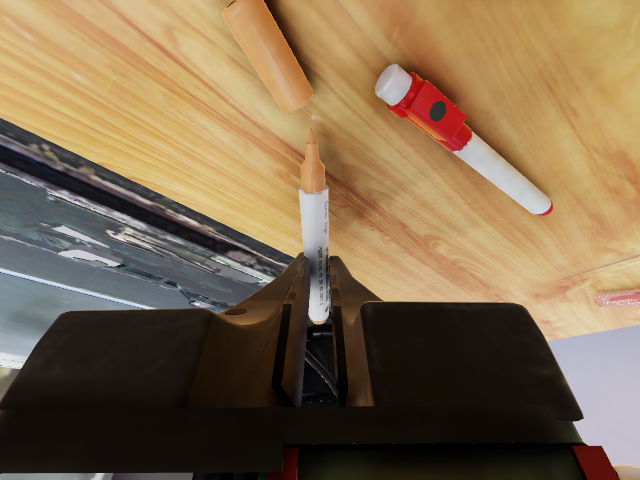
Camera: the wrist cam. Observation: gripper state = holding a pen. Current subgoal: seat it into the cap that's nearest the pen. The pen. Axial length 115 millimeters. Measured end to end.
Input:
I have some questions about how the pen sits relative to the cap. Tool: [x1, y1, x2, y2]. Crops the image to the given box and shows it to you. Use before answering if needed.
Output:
[220, 60, 390, 230]
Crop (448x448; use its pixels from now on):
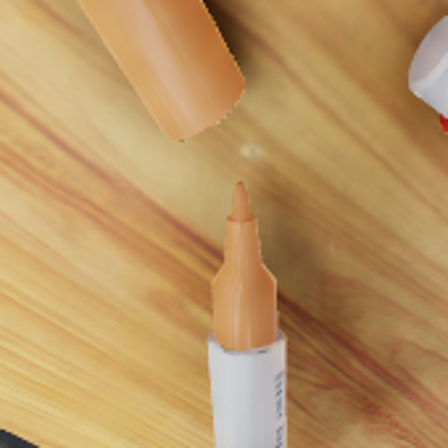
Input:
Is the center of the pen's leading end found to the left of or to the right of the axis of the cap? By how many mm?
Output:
Left, 1 mm
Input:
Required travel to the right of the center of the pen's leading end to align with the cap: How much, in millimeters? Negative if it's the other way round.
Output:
1
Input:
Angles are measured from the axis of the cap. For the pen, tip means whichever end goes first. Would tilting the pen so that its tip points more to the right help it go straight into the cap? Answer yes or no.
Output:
no
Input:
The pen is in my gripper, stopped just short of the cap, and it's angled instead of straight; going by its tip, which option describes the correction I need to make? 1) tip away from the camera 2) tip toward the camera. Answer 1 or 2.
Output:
2
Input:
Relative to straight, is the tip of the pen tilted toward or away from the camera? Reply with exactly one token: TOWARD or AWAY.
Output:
AWAY
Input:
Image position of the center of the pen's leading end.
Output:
(239, 182)
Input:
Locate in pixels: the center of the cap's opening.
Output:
(205, 110)
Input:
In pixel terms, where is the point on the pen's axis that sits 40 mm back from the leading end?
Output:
(249, 417)
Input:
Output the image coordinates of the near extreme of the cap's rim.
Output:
(214, 124)
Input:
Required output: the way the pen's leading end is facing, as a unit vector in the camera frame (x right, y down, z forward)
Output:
[-0.02, -0.79, -0.61]
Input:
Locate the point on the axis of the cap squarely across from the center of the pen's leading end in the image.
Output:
(245, 177)
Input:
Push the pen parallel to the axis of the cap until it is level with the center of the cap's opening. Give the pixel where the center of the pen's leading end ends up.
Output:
(199, 116)
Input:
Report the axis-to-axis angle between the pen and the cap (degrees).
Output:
31°
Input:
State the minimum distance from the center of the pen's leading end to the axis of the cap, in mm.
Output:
1 mm
